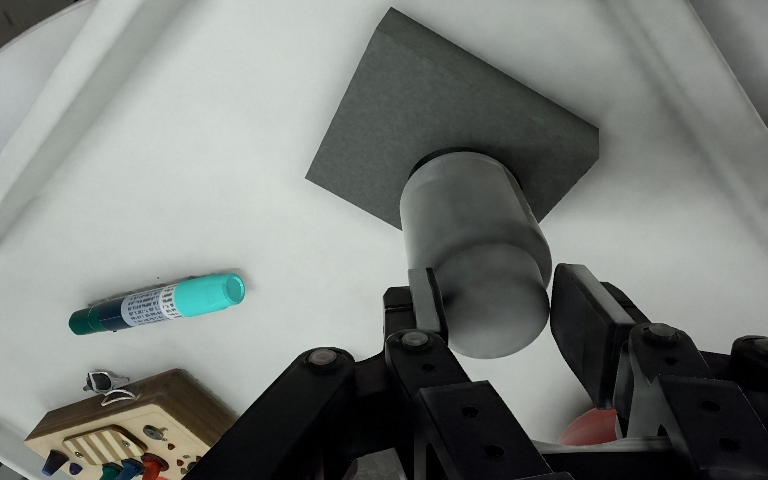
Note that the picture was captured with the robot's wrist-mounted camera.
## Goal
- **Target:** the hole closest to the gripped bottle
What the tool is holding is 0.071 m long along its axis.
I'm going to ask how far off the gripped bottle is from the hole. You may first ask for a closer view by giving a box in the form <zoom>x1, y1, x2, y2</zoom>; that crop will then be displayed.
<zoom>220, 20, 640, 440</zoom>
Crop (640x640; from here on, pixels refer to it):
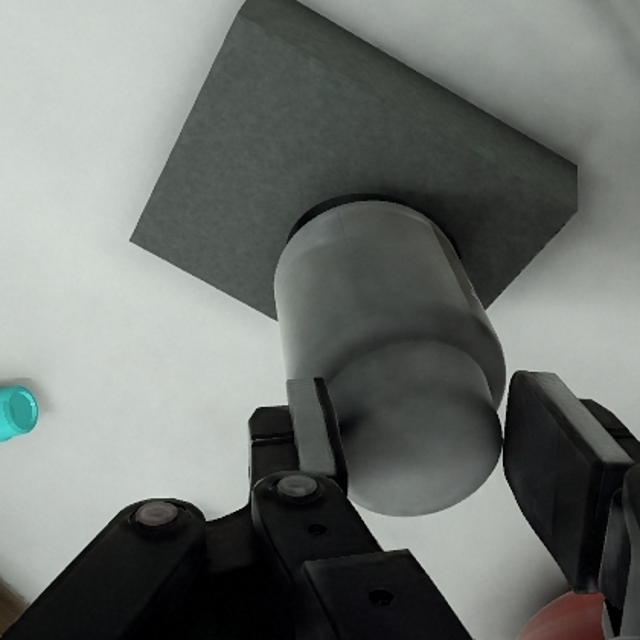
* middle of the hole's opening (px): [371, 264]
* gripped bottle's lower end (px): [363, 277]
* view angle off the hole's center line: 37 degrees
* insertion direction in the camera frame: [0.25, -0.64, 0.73]
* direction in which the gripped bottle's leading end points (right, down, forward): [-0.03, -0.49, 0.87]
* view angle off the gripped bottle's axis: 27 degrees
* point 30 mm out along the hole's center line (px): [351, 340]
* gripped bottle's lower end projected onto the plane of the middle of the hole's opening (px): [370, 253]
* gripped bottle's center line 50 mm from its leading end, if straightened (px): [323, 422]
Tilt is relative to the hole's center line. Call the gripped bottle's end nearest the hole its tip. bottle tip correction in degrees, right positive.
14
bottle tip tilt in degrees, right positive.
-14
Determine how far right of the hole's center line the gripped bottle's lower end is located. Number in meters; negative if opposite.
-0.0010
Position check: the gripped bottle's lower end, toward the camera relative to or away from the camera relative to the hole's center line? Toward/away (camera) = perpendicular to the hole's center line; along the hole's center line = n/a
toward
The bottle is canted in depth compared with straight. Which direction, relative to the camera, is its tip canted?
Away from the camera
